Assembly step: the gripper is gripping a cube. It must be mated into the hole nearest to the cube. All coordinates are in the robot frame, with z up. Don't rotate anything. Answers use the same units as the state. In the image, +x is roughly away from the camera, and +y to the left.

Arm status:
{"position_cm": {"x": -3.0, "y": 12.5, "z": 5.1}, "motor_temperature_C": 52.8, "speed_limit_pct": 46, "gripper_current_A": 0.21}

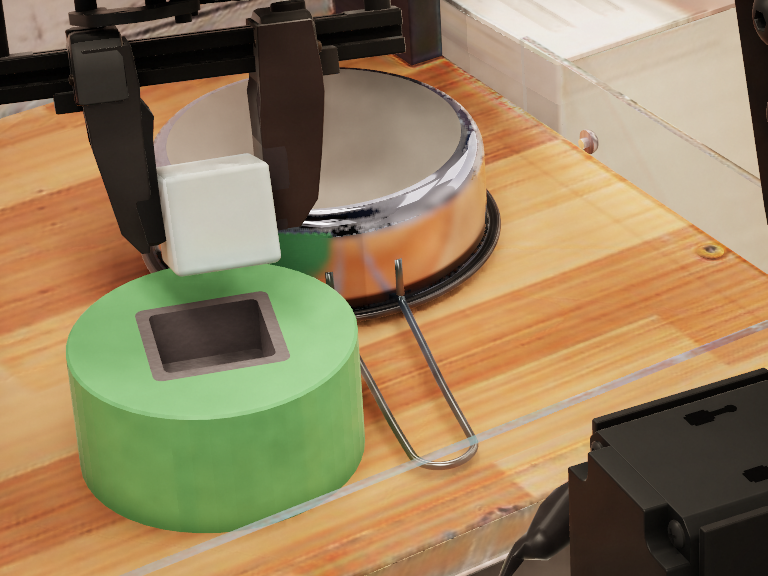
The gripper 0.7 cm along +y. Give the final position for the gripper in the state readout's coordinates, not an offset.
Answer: {"x": -3.0, "y": 13.2, "z": 5.1}
